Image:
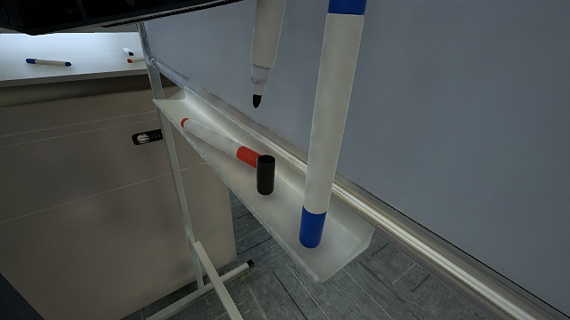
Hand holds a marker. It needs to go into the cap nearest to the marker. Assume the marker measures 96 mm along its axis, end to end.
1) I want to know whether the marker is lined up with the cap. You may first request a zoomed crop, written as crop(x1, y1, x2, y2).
crop(150, 20, 320, 190)
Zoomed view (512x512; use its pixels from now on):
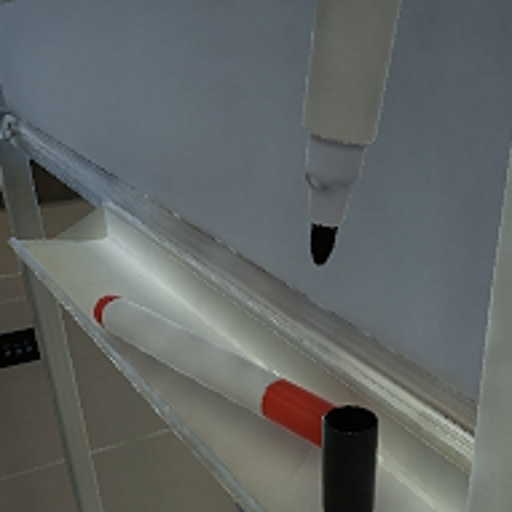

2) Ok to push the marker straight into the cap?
No. Tilt the marker's back end 10° left, pivoting on its bottom. Move the marker 5.0 mm right and 4.4 mm away from the camera. Then guide it straight in.

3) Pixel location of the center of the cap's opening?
[350, 419]

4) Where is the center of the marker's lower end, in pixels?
[318, 264]

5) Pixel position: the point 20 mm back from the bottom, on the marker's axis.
[338, 134]

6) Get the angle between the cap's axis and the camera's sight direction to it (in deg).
58

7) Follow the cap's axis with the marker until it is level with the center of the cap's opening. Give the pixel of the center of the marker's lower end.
[323, 432]

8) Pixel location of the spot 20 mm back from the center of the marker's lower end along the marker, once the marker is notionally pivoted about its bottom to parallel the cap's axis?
[315, 131]
